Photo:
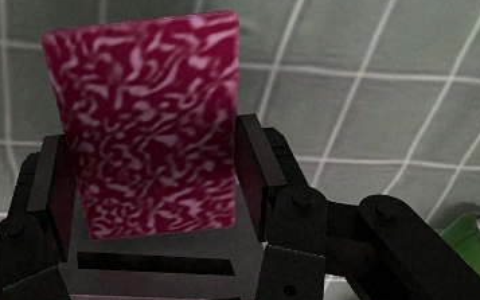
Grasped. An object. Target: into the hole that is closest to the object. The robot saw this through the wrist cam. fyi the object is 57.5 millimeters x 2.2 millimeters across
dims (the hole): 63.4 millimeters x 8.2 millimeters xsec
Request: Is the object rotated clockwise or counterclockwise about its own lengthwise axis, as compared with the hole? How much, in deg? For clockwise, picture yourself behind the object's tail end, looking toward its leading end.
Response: clockwise, 2°
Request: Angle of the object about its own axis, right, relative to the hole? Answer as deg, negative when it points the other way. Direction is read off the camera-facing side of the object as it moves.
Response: -2
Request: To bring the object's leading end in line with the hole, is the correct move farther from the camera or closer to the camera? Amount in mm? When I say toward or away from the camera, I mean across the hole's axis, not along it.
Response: closer, 6 mm
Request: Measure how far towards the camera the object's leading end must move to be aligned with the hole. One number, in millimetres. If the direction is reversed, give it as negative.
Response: 6
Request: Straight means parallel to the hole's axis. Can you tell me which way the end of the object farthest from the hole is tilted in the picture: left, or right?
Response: Left
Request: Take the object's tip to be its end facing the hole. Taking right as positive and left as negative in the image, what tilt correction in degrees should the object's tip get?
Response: -15°
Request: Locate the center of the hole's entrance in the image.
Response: [156, 263]
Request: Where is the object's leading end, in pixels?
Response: [161, 233]
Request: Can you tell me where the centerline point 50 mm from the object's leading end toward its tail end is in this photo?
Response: [149, 131]
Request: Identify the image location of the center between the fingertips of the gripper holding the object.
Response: [152, 150]
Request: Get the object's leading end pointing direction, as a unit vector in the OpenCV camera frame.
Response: [0.10, 0.81, 0.57]
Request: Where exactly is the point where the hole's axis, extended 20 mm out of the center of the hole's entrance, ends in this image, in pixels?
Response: [166, 229]
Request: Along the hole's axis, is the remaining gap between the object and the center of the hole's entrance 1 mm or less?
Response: no
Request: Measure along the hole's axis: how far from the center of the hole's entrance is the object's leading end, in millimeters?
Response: 10 mm
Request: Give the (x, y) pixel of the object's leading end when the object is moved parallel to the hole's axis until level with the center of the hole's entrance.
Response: [156, 250]
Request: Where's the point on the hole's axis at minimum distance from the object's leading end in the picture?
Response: [161, 246]
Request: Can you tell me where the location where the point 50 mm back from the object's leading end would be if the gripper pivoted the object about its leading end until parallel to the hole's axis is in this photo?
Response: [188, 132]
